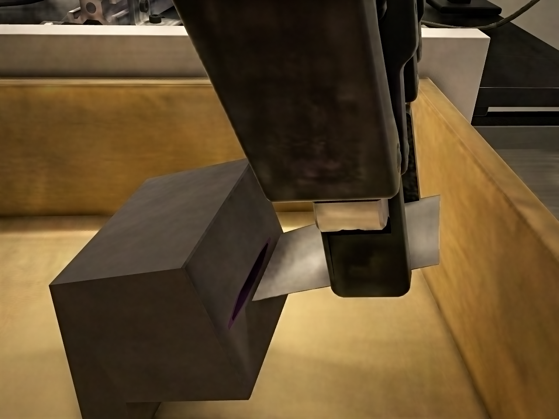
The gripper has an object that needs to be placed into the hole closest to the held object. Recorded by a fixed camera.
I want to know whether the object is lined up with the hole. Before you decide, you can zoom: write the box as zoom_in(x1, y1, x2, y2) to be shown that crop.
zoom_in(200, 60, 530, 390)
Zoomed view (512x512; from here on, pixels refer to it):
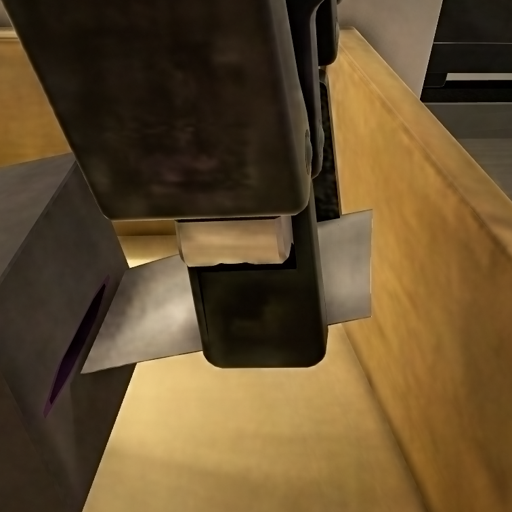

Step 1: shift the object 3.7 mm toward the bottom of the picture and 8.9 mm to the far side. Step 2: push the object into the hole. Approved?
Not yet. That move goes the wrong way. Tilt the object's rear end 6° toward the bottom of the picture, pivoting on its leading end. Shift the object 3.7 mm toward the bottom of the picture and 8.9 mm to the near side. Then push it straight in.

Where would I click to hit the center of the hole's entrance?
[80, 338]

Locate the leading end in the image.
[103, 318]

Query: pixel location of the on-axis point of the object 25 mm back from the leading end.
[209, 293]

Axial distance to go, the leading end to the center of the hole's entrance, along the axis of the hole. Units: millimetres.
1.7 mm

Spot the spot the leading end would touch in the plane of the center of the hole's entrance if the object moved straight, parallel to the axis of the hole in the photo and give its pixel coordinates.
[96, 319]

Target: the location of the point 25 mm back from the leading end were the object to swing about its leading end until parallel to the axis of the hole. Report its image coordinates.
[212, 305]

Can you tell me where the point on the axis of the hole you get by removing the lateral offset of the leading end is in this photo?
[87, 337]
